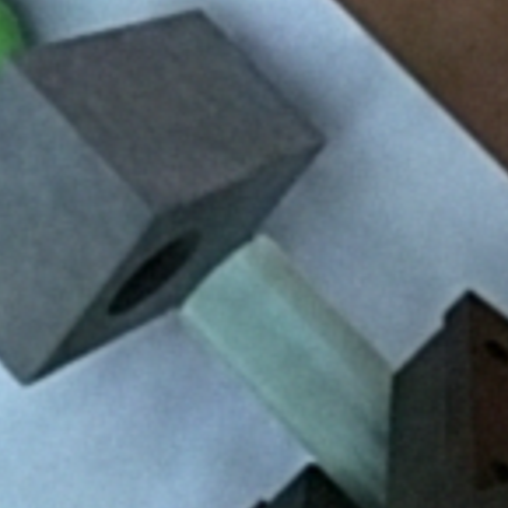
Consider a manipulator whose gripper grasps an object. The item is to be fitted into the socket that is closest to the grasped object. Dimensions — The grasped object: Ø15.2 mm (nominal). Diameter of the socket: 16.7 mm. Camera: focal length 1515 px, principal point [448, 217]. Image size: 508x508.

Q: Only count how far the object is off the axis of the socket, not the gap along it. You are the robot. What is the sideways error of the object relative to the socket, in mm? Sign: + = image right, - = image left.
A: +6.0 mm
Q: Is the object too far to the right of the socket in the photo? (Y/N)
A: Y
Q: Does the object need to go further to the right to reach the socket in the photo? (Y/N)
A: N
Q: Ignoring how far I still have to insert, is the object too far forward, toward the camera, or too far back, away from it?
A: It's too far forward.
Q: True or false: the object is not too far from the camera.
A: True
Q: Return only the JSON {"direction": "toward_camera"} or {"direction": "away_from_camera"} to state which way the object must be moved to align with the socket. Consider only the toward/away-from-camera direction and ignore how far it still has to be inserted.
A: {"direction": "away_from_camera"}
